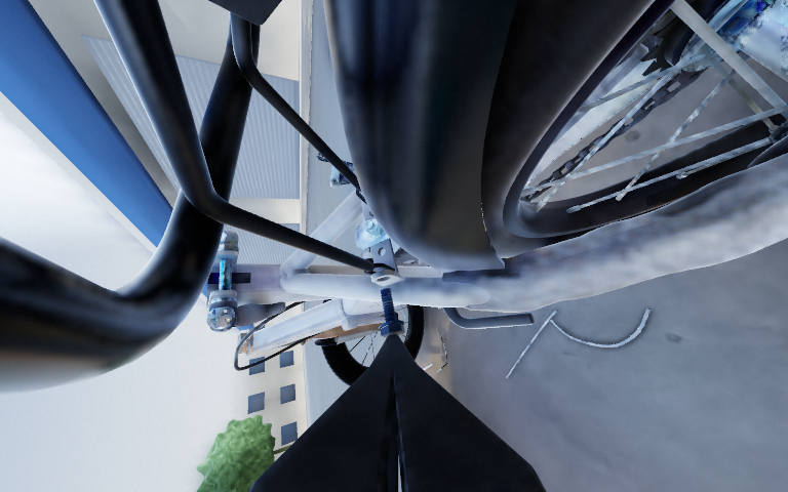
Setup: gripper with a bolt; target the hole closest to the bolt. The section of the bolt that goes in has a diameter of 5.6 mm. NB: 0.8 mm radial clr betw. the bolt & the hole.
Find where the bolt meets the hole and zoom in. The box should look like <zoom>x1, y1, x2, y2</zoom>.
<zoom>340, 250, 450, 360</zoom>
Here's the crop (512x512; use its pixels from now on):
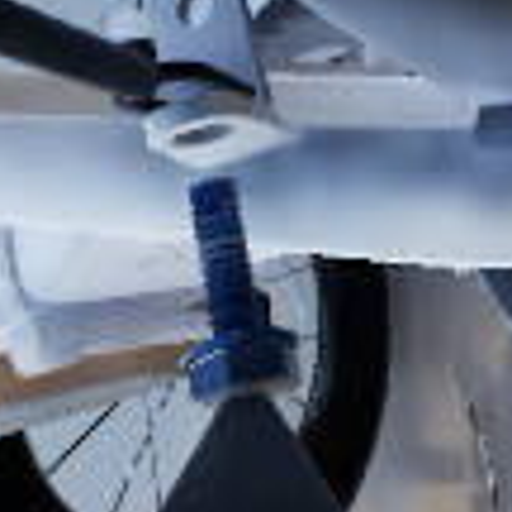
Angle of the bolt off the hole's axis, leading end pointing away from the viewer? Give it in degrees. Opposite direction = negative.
8
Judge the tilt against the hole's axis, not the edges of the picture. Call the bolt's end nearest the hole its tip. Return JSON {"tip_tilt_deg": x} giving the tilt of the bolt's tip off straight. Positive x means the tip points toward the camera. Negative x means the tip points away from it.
{"tip_tilt_deg": -8}
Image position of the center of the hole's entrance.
(202, 135)
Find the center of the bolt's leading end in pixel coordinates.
(211, 188)
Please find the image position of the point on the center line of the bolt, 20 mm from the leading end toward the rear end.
(245, 376)
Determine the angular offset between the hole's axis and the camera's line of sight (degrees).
74 deg
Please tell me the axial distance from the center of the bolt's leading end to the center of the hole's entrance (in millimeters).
6.3 mm
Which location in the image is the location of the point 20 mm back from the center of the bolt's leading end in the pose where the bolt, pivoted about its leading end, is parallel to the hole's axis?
(249, 379)
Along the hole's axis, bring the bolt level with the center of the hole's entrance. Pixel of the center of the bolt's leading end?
(200, 134)
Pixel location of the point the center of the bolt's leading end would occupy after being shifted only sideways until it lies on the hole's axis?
(213, 189)
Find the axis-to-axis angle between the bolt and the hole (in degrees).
8 deg
